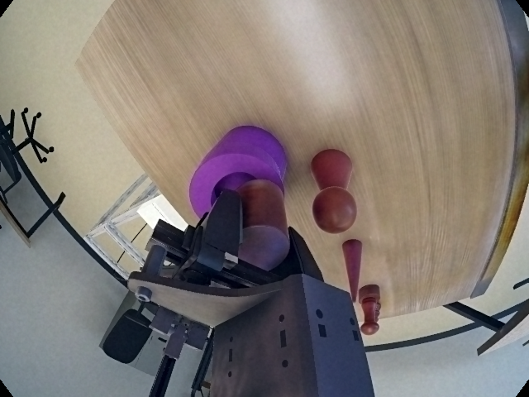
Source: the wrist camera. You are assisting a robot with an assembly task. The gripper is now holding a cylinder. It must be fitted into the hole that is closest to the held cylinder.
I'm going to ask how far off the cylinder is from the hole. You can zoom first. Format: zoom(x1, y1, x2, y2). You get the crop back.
zoom(210, 110, 370, 270)
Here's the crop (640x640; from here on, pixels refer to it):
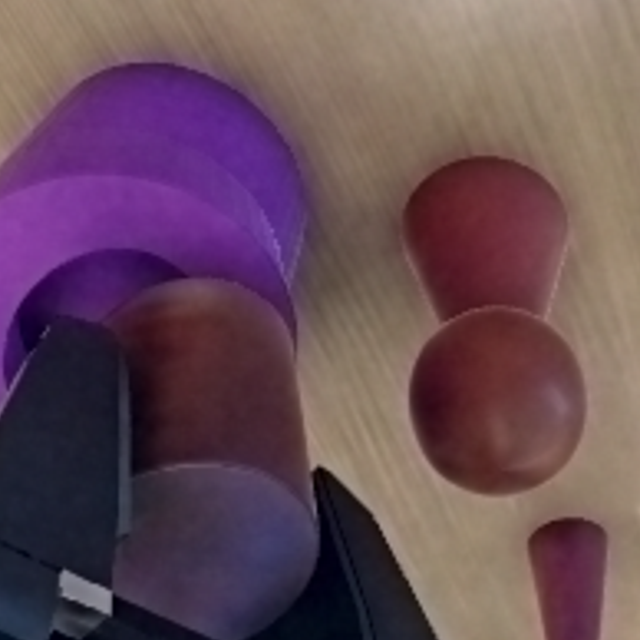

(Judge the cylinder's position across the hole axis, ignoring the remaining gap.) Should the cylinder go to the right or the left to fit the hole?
It should go to the left.

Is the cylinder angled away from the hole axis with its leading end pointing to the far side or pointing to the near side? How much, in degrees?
6° to the near side

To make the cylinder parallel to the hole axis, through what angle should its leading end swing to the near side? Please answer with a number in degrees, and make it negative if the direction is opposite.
-6

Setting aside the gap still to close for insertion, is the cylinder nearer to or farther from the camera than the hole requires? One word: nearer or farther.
nearer

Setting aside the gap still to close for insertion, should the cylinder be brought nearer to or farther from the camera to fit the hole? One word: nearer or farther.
farther
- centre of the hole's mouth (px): [104, 356]
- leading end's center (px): [179, 383]
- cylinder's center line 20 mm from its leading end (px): [177, 470]
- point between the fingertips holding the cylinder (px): [181, 443]
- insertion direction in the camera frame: [-0.04, -0.52, 0.86]
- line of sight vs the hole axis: 32°
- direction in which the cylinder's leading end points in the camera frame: [-0.02, -0.60, 0.80]
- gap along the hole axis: 13.1 mm
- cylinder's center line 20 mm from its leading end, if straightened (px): [180, 460]
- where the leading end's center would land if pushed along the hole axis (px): [179, 342]
